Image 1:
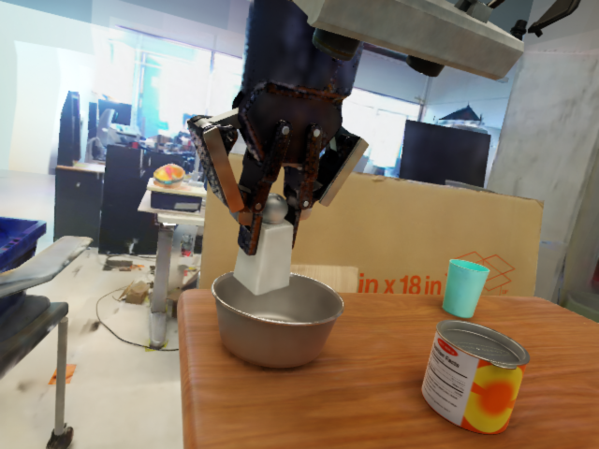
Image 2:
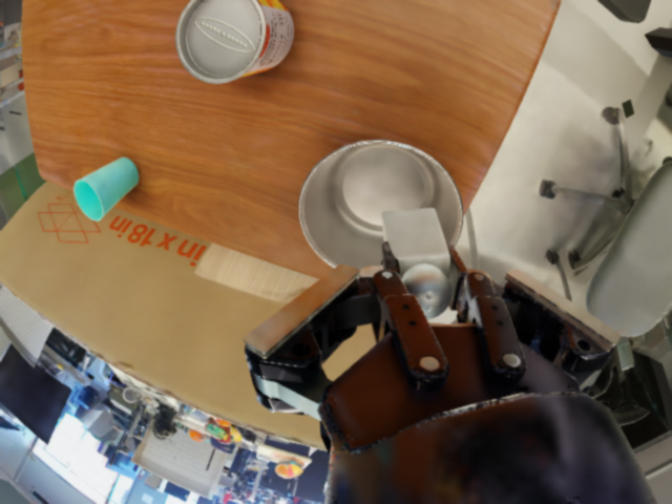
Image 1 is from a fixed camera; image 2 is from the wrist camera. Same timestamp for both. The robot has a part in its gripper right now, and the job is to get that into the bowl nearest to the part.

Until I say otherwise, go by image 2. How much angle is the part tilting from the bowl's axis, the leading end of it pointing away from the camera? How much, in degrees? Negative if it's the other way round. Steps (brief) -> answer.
Leading end at x=409, y=233
50 mm back along its center line: x=420, y=274
If it were straight, that would be at x=409, y=284
The difference has a component of 10.2 px closer to the camera
At about 1.38 px/mm, that's 10.2 / 1.38 = 7.4 mm
Its tail end leans asin(7.4 / 50) = 9° that way, so its leading end points farther from the camera
Answer: 9
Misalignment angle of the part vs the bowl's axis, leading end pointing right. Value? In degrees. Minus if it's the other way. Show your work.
Leading end at x=409, y=233
50 mm back along its center line: x=420, y=274
If it were straight, that would be at x=409, y=284
The difference has a component of 9.7 px right
At about 1.83 px/mm, that's 9.7 / 1.83 = 5.3 mm
Its tail end leans asin(5.3 / 50) = 6° that way, so its leading end points left
Answer: -6
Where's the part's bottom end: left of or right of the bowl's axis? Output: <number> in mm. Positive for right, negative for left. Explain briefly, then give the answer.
Leading end at x=409, y=233, bowl at x=379, y=221
Gap along the axis ≈ 11.5 mm
Pushed straight in, it lands at x=409, y=224
Its miss has a component of 29.8 px right
Scale that way ≈ 1.41 px/mm
Offset = 29.8 / 1.41 = 21.1 mm
Answer: 21.1
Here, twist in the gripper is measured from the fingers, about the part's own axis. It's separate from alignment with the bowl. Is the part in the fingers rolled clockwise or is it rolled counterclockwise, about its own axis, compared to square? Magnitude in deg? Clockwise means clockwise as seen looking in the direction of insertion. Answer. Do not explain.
Counterclockwise, 8°
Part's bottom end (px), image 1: x=260, y=281
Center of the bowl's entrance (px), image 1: x=279, y=291
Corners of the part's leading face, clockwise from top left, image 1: x=232, y=276, x=265, y=267, x=289, y=286, x=255, y=297
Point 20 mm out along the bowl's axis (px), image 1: x=282, y=270
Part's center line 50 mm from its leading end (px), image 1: x=268, y=227
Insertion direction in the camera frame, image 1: [-0.16, 0.97, 0.19]
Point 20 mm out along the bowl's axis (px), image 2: x=377, y=238
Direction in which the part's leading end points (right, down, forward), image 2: [0.09, -0.49, 0.87]
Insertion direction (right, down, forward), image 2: [0.19, -0.61, 0.77]
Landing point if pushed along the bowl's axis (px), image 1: x=259, y=293
